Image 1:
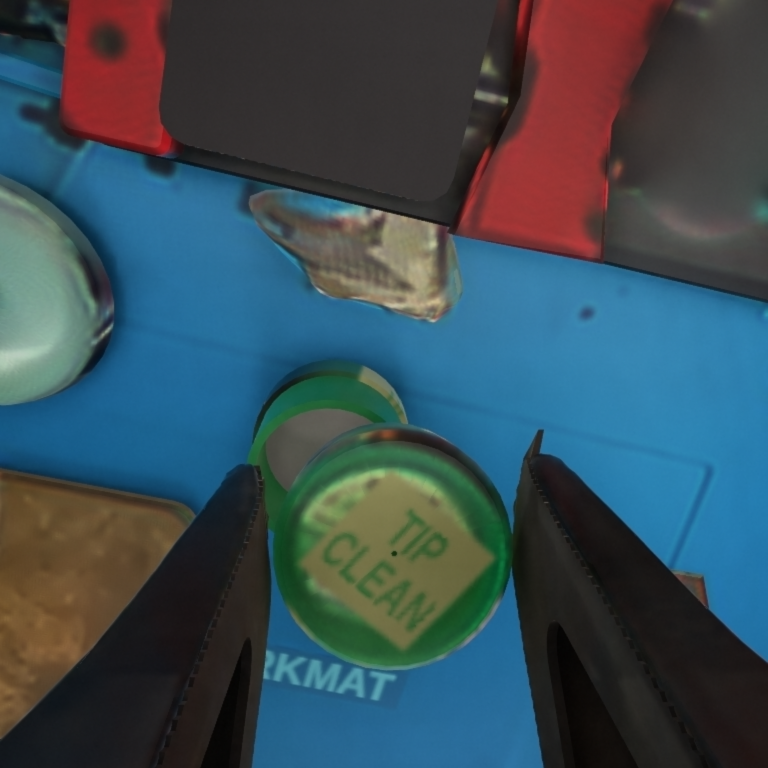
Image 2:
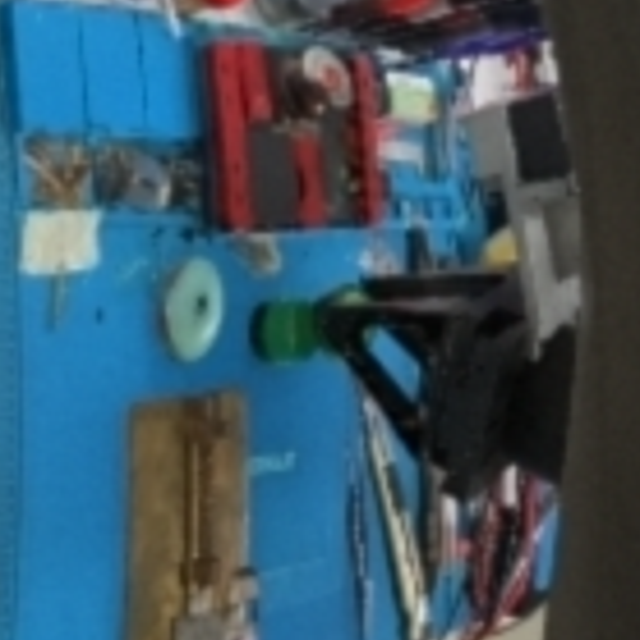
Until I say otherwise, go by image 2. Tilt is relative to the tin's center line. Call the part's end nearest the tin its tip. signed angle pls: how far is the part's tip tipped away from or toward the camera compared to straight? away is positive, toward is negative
+5°
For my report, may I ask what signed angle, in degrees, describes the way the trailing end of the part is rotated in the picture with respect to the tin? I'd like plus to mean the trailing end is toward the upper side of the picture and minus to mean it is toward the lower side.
+16°
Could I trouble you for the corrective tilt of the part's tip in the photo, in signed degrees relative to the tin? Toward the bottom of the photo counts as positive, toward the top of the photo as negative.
-16°
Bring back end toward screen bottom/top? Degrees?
Toward screen bottom, 16°
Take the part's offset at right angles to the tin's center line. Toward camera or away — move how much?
9.4 mm toward the camera.
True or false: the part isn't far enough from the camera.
False
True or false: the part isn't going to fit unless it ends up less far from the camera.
True
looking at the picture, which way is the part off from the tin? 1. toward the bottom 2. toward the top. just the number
1
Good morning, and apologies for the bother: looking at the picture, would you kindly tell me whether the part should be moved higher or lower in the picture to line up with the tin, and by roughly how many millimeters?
Higher, by 0.6 mm
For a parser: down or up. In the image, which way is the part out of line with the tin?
down
